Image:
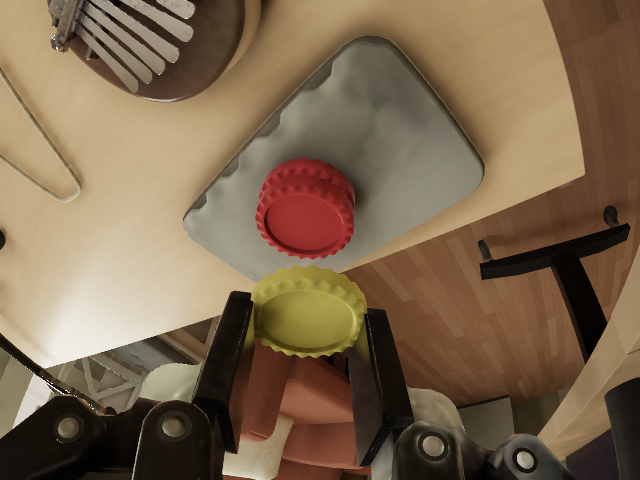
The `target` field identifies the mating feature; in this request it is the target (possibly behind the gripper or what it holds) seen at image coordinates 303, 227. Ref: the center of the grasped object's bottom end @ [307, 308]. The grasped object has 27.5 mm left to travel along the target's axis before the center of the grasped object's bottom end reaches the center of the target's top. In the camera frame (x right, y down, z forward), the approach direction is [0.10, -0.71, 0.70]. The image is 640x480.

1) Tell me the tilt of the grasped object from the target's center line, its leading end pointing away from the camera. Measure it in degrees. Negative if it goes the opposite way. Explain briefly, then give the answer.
Leading end at [307, 308]
10 mm back along its center line: [305, 337]
If it were straight, that would be at [302, 340]
The difference has a component of 2.9 px towards the camera
At about 1.77 px/mm, that's 2.9 / 1.77 = 1.6 mm
Its tail end leans asin(1.6 / 10) = 9° that way, so its leading end points away from the camera
Answer: +9

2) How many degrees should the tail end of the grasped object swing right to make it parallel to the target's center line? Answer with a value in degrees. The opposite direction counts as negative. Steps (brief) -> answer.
Leading end at [307, 308]
10 mm back along its center line: [305, 337]
If it were straight, that would be at [302, 340]
The difference has a component of 2.4 px right
At about 3.95 px/mm, that's 2.4 / 3.95 = 0.6 mm
Its tail end leans asin(0.6 / 10) = 3° that way, so its leading end points left
Answer: -3

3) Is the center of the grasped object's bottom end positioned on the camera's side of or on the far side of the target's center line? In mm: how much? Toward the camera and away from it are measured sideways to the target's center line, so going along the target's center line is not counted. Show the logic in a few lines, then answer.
Leading end at [307, 308], target at [303, 227]
Gap along the axis ≈ 27.5 mm
Pushed straight on, it lands at [318, 237]
Its miss has a component of 7.4 px away from the camera
Scale that way ≈ 2.21 px/mm
Offset = 7.4 / 2.21 = 3.3 mm
Answer: 3.3 mm to the far side

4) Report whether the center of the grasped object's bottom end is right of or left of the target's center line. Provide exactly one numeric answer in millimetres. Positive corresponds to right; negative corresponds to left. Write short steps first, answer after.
Leading end at [307, 308], target at [303, 227]
Gap along the axis ≈ 27.5 mm
Pushed straight on, it lands at [318, 237]
Its miss has a component of 16.3 px right
Scale that way ≈ 3.11 px/mm
Offset = 16.3 / 3.11 = 5.2 mm
Answer: +5.2

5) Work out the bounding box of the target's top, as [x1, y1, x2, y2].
[255, 186, 353, 260]

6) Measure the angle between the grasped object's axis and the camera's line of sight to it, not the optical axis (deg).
49

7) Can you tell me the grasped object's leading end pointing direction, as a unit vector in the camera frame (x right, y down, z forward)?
[0.02, -0.60, 0.80]

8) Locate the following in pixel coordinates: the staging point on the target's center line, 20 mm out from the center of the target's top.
[293, 276]
